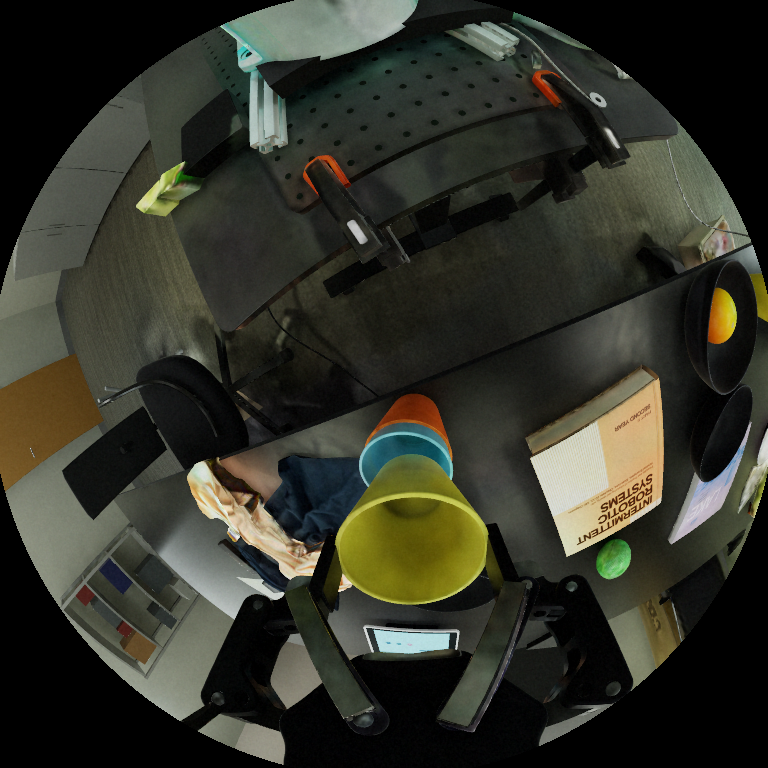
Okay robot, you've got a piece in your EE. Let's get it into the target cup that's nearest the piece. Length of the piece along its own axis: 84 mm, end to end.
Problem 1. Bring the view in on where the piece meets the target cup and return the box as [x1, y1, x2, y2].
[330, 390, 580, 640]
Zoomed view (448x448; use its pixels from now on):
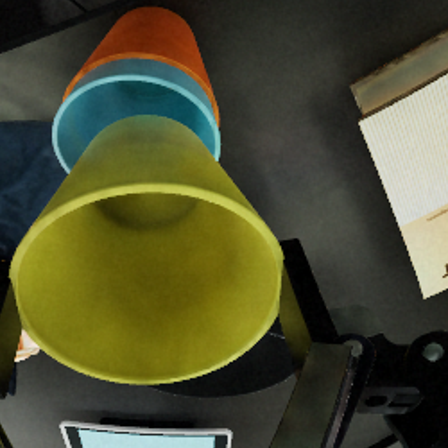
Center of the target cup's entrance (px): (134, 147)
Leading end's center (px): (145, 173)
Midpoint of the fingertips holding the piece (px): (146, 257)
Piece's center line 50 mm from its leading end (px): (146, 237)
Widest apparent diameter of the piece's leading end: 129 px
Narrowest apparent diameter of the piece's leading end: 112 px
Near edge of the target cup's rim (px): (144, 81)
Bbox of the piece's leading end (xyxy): [81, 113, 210, 226]
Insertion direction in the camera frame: [0.18, -0.36, 0.92]
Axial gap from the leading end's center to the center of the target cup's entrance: 1.73 cm
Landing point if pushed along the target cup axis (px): (149, 148)
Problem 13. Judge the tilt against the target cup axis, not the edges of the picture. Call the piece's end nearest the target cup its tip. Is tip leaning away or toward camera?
away
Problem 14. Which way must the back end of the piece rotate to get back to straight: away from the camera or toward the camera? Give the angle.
Away from the camera, 16.4°
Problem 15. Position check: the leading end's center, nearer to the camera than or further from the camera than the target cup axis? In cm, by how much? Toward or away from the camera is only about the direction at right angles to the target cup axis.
Nearer, 0.11 cm
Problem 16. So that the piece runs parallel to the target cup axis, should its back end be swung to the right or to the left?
Left
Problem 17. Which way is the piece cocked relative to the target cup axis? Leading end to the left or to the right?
Left
